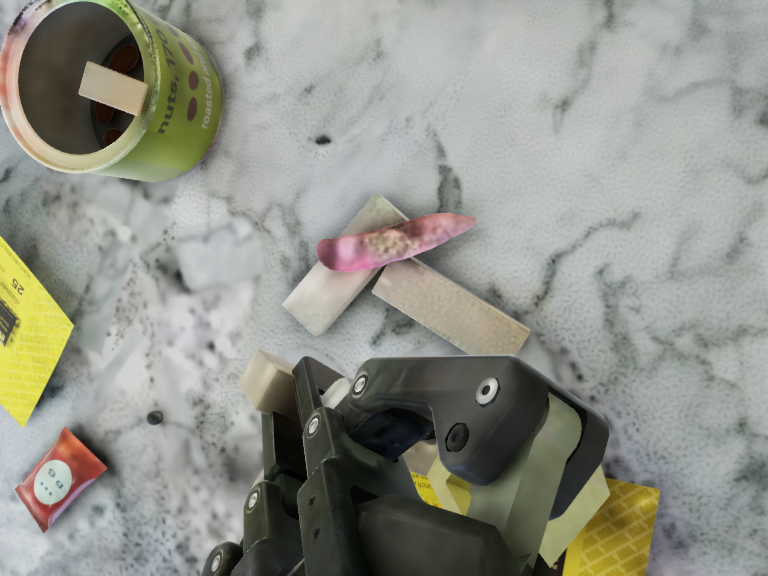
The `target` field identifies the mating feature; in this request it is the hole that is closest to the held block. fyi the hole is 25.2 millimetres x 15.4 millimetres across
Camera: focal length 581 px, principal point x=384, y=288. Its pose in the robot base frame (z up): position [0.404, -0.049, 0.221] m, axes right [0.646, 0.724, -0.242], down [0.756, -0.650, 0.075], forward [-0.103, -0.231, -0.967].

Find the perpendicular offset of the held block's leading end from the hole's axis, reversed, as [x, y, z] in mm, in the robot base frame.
[3.1, -7.5, 1.8]
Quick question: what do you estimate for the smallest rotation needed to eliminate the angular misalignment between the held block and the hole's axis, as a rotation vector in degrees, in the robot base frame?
[3, -4, 2]
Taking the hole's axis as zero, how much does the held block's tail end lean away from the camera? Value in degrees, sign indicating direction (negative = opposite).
-6
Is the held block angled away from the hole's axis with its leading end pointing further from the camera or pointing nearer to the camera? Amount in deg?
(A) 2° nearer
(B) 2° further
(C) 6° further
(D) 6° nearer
C
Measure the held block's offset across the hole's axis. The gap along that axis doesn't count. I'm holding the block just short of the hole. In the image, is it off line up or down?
up
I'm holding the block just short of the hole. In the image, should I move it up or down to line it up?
down
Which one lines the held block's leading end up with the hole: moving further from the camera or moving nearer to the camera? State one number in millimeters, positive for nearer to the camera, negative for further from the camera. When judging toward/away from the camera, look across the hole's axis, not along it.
-1.9
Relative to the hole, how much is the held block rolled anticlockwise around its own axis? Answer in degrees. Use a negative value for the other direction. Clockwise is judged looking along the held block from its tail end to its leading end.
14
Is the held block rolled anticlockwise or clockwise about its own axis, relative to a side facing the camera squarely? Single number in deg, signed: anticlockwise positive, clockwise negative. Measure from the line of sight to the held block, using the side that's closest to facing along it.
-11
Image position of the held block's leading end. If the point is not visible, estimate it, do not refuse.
x=419, y=446
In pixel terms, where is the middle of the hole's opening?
x=465, y=488
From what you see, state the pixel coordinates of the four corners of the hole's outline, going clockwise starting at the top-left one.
x=464, y=455, x=489, y=495, x=466, y=524, x=444, y=482
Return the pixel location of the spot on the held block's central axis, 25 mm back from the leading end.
x=371, y=426
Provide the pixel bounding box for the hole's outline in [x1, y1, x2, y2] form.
[444, 455, 489, 524]
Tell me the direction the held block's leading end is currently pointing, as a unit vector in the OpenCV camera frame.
[0.75, 0.44, 0.50]
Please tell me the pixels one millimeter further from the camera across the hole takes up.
1.6
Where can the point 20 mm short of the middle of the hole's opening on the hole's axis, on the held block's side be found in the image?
x=429, y=473
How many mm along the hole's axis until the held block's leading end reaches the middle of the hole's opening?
30.2 mm
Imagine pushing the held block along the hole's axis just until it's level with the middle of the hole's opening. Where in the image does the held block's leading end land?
x=475, y=470
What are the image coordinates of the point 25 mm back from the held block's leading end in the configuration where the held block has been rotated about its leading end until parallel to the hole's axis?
x=368, y=425
